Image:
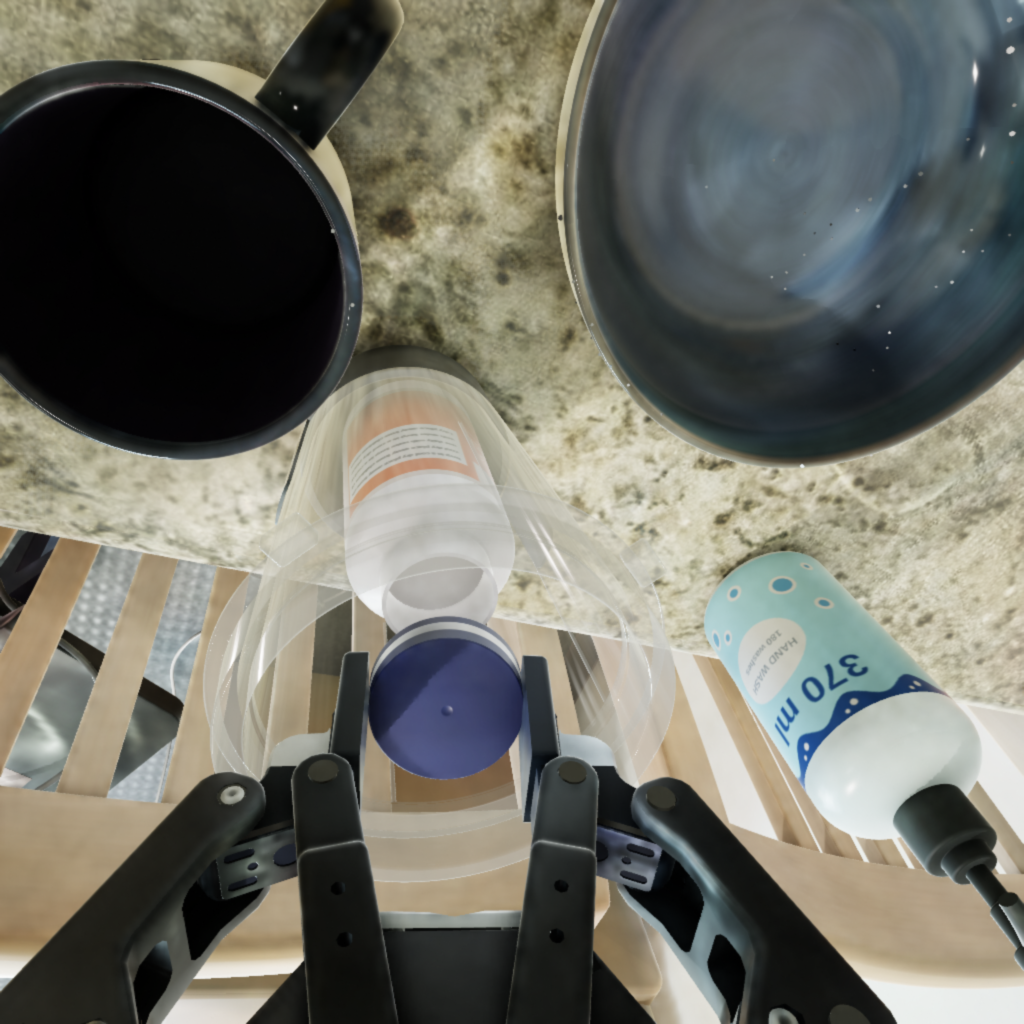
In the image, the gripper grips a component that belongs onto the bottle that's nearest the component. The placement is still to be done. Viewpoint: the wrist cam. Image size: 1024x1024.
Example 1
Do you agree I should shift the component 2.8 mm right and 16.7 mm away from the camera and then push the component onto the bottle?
No. That move goes the wrong way. Swing the component's back end 4° right and 18° away from the camera, pivoting on its leading end. Shift the component 2.8 mm right and 16.7 mm toward the camera. Then guide it straight on.
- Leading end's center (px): [446, 686]
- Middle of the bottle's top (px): [440, 601]
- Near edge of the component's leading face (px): [434, 616]
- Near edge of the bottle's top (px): [431, 553]
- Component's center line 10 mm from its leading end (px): [446, 704]
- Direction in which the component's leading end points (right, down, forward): [-0.10, -0.23, 0.97]
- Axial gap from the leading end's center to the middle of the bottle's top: 14.9 mm
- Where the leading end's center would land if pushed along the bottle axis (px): [439, 649]
